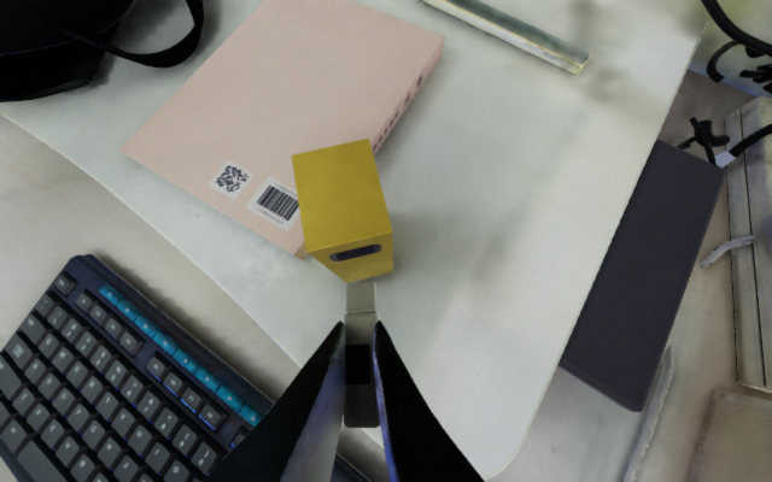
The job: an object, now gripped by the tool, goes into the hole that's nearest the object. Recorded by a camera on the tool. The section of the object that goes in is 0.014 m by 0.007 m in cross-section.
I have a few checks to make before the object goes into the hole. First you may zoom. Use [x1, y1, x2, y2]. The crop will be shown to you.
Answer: [210, 220, 460, 470]
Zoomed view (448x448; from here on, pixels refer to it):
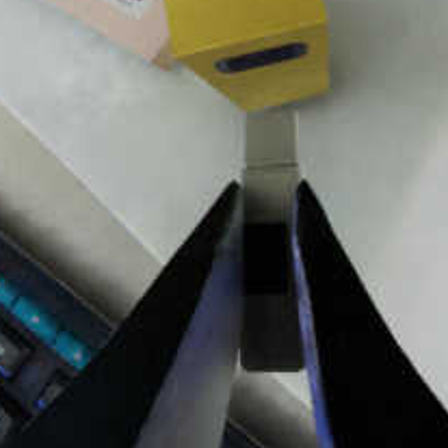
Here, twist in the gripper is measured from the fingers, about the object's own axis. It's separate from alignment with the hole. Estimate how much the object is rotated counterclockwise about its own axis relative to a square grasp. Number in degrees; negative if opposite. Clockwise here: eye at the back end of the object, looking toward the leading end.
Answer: 8
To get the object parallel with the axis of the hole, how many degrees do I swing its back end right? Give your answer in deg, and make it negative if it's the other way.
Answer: 11
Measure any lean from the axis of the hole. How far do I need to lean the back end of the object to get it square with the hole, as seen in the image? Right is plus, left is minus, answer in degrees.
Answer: 11°
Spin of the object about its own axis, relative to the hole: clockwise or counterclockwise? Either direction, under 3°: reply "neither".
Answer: counterclockwise
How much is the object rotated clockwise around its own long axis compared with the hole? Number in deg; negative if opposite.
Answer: -7
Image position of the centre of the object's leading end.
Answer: [271, 112]
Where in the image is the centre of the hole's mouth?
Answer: [262, 58]
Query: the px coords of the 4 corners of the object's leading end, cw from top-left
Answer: [244, 113], [294, 109], [298, 112], [250, 116]
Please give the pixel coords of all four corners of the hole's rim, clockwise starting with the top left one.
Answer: [215, 62], [302, 41], [305, 55], [227, 74]
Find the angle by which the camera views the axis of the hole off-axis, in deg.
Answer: 75
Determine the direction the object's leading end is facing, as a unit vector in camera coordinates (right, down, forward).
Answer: [-0.04, -0.94, 0.33]
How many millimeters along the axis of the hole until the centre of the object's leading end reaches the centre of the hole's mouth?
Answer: 12.1 mm
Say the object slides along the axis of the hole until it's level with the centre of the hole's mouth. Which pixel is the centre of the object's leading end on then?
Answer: [261, 64]
